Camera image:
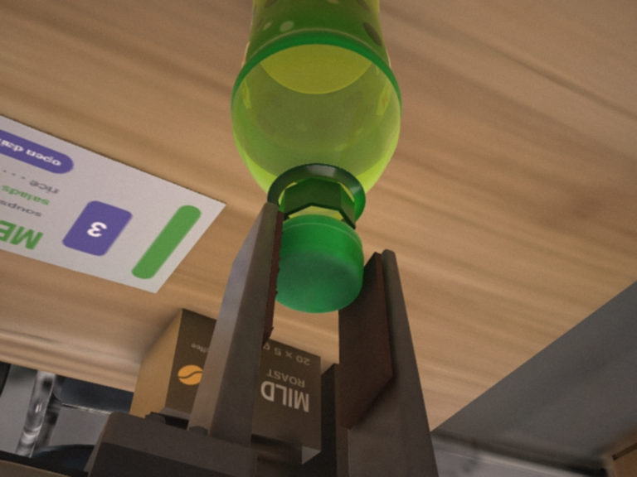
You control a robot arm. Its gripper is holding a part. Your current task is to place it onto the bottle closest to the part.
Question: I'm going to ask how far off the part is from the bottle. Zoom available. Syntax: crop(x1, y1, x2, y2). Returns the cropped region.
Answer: crop(250, 170, 390, 310)
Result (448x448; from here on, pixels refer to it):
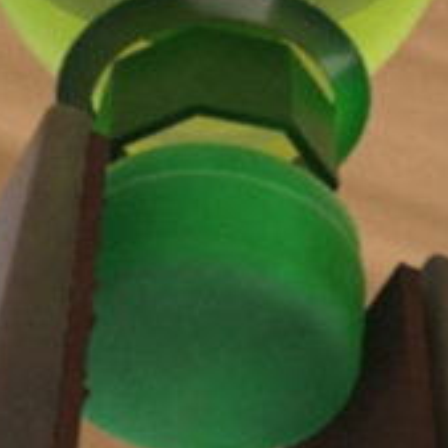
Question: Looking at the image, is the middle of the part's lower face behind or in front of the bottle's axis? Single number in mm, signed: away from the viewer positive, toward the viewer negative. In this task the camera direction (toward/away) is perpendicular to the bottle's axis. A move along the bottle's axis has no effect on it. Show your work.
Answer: Leading end at [211, 249], bottle at [212, 196]
Gap along the axis ≈ 5.3 mm
Pushed straight on, it lands at [211, 210]
Its miss has a component of 13.8 px away from the viewer
Scale that way ≈ 7.14 px/mm
Offset = 13.8 / 7.14 = 1.9 mm
Final answer: 1.9
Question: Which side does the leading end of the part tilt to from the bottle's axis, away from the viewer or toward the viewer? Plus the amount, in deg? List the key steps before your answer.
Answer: If it were straight, the part would be seen about 47° from end-on
It's seen about 48° from end-on
Its back end leans 48 - 47 = 1° away from the viewer, so its leading end points toward the viewer
Final answer: Toward, 1 degree
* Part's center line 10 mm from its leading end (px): [203, 328]
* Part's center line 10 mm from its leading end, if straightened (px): [211, 327]
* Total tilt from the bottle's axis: 4 degrees
